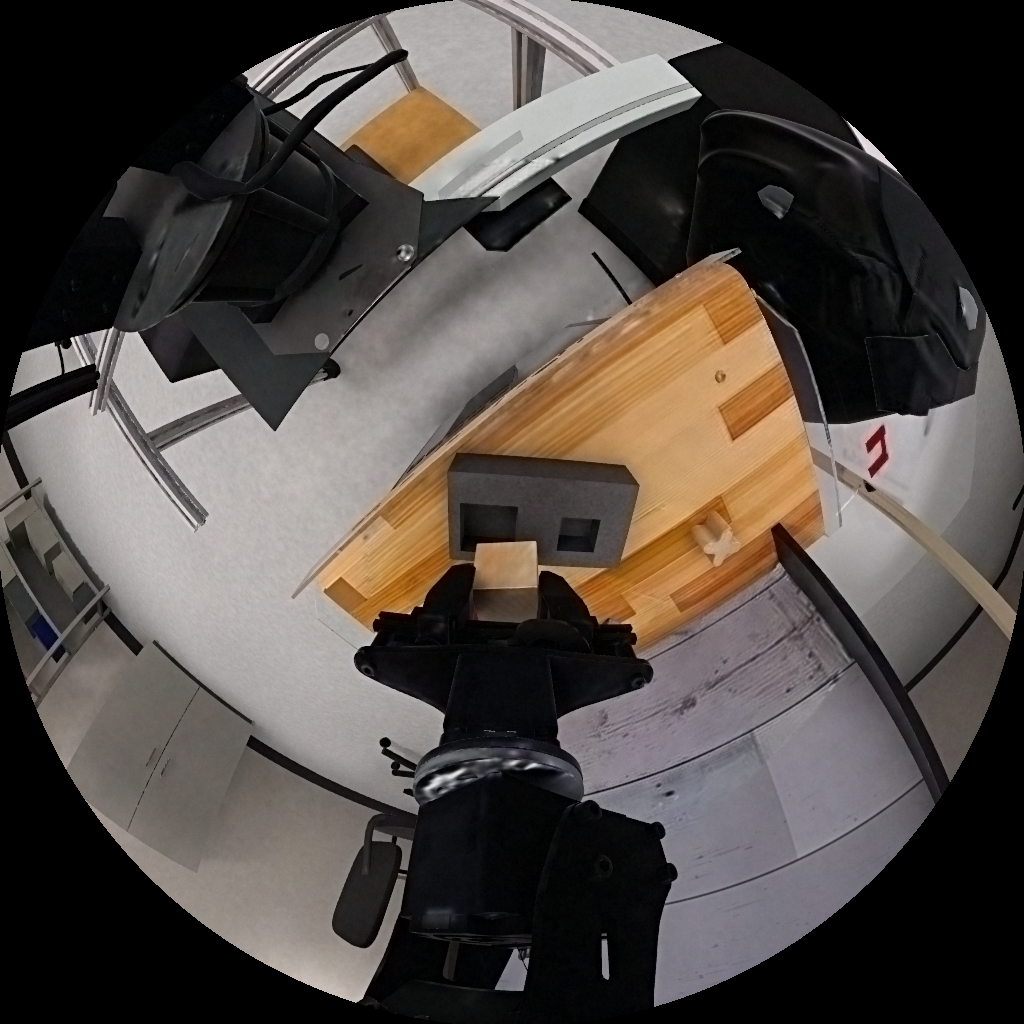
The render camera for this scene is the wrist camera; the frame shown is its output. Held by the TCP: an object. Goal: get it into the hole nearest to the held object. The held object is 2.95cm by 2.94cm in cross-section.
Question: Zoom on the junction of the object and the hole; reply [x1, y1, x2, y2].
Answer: [410, 480, 590, 660]
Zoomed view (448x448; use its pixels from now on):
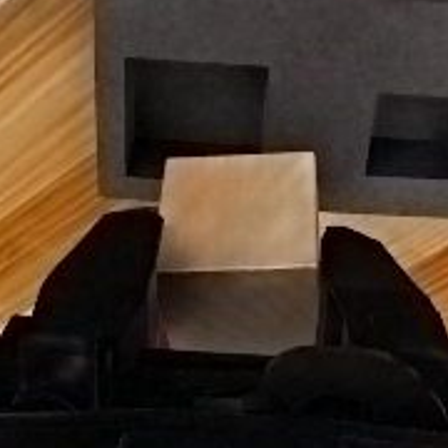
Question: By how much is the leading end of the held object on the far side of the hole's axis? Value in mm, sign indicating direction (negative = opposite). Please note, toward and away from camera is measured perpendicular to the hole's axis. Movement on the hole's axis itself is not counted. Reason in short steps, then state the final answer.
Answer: Leading end at (246, 205), hole at (194, 124)
Gap along the axis ≈ 26.3 mm
Pushed straight in, it lands at (249, 137)
Its miss has a component of 8.4 px further from the camera
Scale that way ≈ 3.66 px/mm
Offset = 8.4 / 3.66 = 2.3 mm
Final answer: +2.3
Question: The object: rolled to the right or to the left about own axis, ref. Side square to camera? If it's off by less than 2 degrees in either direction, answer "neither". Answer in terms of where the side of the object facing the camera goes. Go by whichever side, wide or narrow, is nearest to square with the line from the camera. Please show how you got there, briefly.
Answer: Across its leading end, its midline runs from (177, 207) to (317, 201)
Square to the camera, that would run from (176, 201) to (317, 208)
So it's rolled about 8° to the left
Final answer: left
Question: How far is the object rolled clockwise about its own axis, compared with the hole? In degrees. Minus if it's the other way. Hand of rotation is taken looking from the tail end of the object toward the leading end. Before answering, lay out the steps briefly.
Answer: Across its leading end, its midline runs from (177, 207) to (317, 201)
Matched to the hole, that would run from (176, 200) to (317, 209)
So it's rolled about 9° anticlockwise
Final answer: -9
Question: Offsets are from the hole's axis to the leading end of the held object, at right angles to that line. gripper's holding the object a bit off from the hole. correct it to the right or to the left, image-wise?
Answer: to the left
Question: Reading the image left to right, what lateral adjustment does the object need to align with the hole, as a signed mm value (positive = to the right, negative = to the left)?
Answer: -13.0 mm
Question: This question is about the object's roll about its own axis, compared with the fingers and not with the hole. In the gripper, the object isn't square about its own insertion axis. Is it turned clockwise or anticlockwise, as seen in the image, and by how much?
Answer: anticlockwise, 8°
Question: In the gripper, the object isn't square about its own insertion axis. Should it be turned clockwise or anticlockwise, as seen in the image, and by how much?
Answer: clockwise, 8°
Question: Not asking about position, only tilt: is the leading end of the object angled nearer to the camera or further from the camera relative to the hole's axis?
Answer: nearer
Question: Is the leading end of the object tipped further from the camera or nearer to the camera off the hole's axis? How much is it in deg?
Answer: nearer, 10 degrees
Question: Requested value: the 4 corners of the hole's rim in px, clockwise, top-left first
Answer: (124, 57), (269, 66), (259, 185), (125, 176)
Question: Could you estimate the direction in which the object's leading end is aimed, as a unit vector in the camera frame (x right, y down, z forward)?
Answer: [0.03, -0.62, 0.79]
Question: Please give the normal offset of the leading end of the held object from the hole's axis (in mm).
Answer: 13.2 mm
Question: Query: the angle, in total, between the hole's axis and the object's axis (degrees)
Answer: 10 degrees
